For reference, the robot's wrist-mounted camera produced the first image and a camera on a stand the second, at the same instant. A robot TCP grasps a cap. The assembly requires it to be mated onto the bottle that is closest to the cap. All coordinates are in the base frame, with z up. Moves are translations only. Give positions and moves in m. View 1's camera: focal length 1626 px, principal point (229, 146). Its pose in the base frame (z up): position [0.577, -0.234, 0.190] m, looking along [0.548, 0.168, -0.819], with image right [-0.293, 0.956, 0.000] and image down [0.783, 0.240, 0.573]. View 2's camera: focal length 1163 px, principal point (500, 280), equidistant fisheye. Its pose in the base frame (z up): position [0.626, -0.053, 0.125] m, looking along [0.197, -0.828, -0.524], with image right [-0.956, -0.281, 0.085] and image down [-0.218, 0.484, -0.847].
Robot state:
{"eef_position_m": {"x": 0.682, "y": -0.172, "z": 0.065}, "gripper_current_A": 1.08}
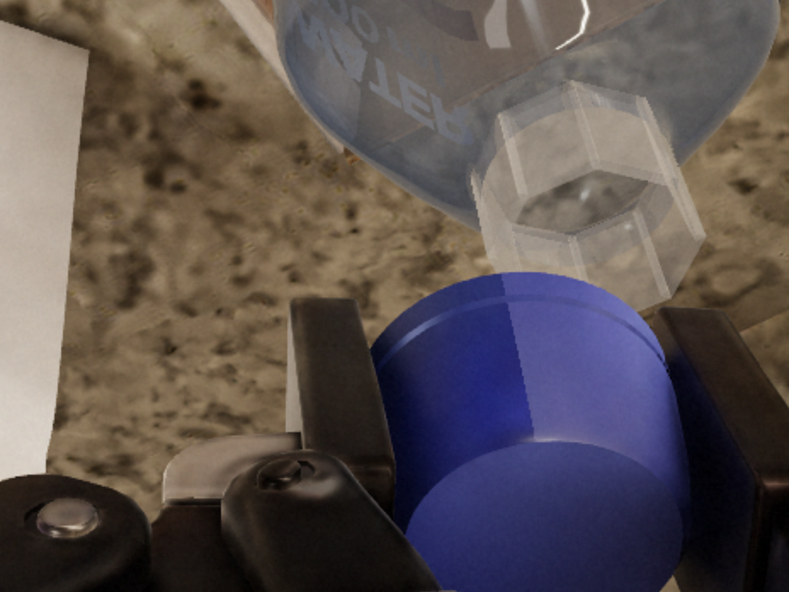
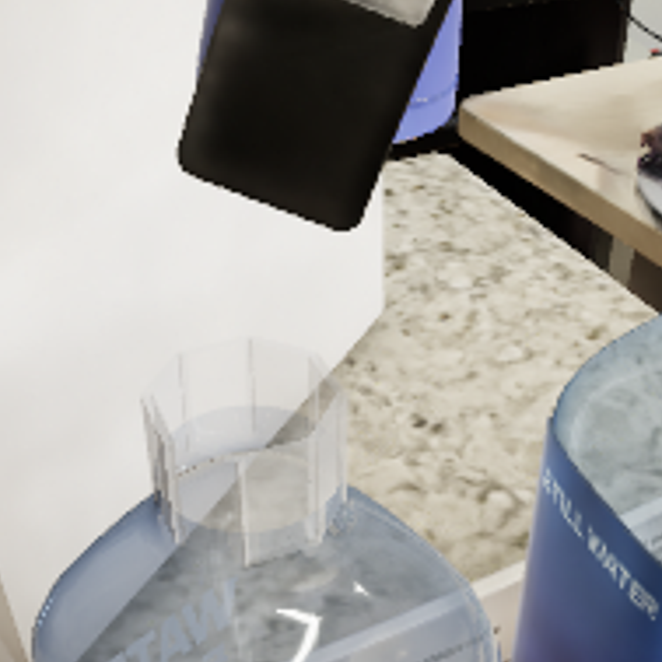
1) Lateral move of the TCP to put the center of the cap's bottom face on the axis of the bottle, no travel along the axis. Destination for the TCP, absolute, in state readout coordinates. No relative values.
{"x": 0.685, "y": -0.154, "z": 0.065}
